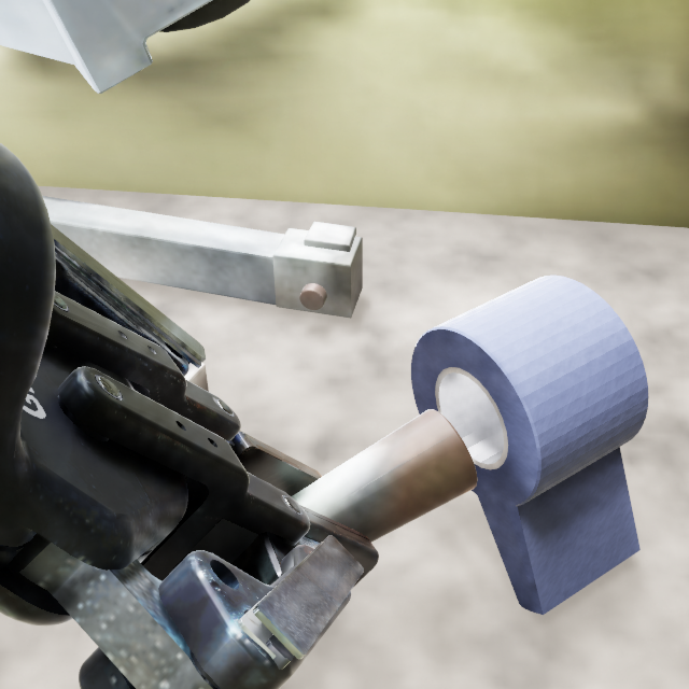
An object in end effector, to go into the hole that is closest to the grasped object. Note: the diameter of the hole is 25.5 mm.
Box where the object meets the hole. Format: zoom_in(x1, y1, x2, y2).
zoom_in(290, 280, 560, 550)
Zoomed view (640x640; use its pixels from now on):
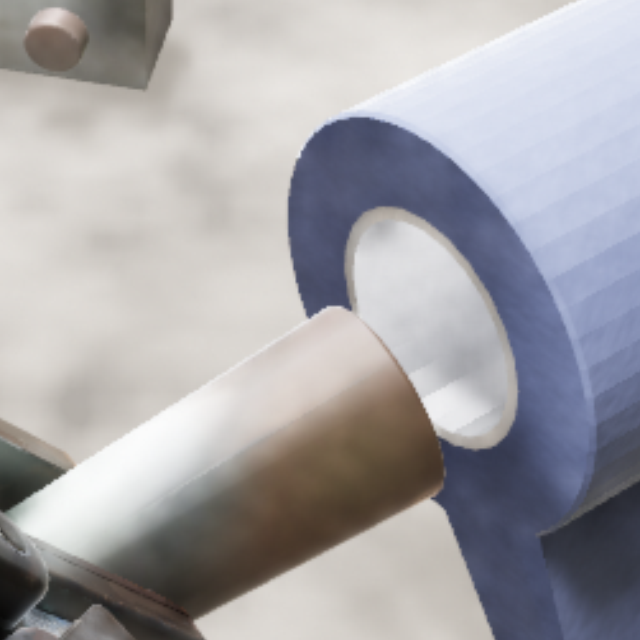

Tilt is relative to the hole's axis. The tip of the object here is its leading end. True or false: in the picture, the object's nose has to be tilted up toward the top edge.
False

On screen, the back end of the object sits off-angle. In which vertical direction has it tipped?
Down

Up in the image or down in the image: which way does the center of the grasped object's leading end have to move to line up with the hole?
Up

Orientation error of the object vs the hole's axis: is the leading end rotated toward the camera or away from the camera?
Toward

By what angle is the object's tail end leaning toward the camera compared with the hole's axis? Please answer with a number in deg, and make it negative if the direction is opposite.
-12
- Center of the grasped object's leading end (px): (385, 398)
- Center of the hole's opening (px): (428, 328)
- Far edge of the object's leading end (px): (357, 411)
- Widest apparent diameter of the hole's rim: 238 px
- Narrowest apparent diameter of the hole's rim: 119 px
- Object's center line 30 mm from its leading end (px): (146, 537)
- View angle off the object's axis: 73 degrees
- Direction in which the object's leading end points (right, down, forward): [0.85, -0.46, 0.25]
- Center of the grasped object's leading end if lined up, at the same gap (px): (367, 360)
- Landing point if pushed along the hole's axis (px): (445, 365)
